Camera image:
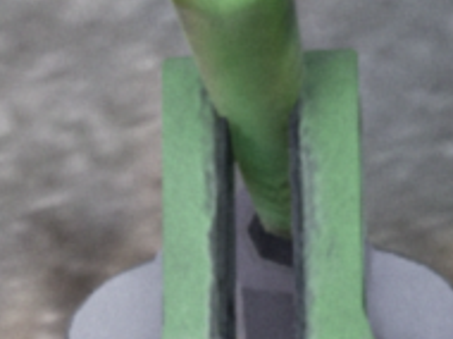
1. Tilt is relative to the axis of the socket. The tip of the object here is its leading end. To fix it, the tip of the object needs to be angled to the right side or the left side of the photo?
It needs to be angled to the left side.
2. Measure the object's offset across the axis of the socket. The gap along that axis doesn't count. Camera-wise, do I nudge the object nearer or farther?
nearer
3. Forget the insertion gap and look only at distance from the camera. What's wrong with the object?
Too far from the camera.
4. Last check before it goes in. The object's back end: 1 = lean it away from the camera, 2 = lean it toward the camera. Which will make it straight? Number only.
1
